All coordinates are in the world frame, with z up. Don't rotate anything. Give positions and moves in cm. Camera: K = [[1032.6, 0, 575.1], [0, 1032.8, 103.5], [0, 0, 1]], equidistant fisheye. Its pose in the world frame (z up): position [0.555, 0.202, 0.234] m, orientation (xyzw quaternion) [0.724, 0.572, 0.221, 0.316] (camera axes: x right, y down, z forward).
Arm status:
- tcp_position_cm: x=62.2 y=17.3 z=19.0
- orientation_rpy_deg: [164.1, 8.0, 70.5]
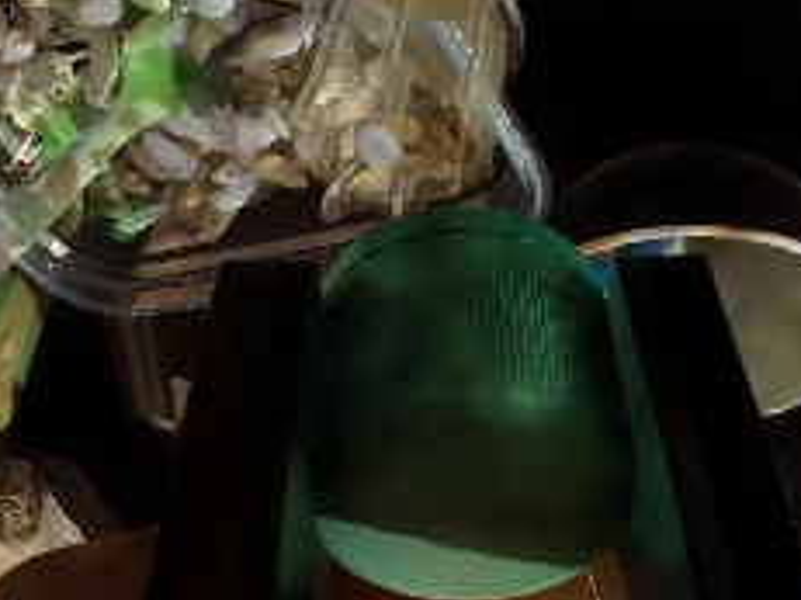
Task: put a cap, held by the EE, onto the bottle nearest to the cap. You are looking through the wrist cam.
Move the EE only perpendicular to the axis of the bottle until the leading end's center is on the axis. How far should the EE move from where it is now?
x=-0.4 y=-0.9 z=0.0
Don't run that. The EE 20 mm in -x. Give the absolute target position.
x=60.2 y=17.3 z=19.0
